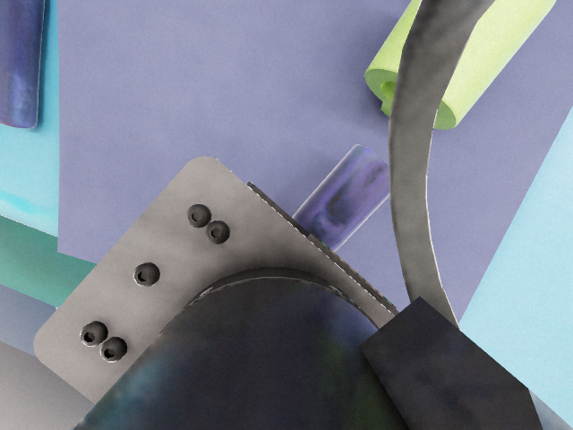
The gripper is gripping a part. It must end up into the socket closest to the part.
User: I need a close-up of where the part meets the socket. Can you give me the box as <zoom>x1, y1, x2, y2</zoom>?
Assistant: <zoom>250, 40, 530, 320</zoom>
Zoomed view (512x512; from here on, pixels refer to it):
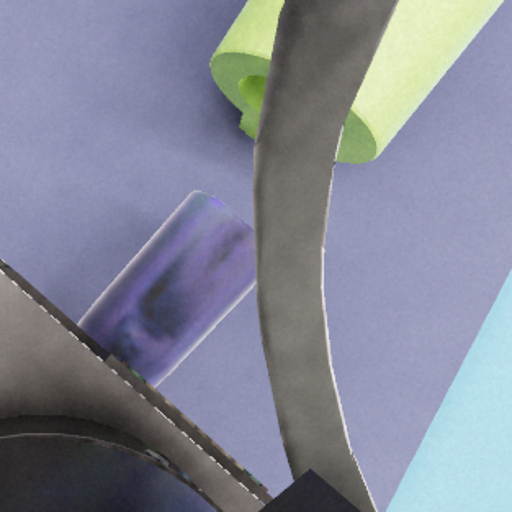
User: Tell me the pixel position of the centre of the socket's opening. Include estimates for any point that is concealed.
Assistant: [287, 111]
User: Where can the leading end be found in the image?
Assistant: [234, 225]
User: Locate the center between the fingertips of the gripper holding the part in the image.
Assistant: [44, 425]
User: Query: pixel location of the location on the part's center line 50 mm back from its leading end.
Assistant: [124, 345]
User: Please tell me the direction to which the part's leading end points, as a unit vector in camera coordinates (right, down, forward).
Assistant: [0.65, -0.74, -0.19]
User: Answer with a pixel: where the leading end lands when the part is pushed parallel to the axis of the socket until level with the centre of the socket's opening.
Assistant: [312, 119]
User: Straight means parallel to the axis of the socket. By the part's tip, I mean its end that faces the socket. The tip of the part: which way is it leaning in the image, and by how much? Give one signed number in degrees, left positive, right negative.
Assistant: -6°
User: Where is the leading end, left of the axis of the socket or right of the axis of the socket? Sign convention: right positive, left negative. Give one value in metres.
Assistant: 0.0070
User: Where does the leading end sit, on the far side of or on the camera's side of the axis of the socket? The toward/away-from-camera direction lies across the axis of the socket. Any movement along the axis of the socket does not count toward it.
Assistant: Camera's side
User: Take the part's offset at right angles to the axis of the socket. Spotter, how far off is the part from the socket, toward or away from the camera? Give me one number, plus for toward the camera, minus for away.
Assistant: +4.7 mm
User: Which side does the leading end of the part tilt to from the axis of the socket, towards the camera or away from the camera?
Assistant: Away
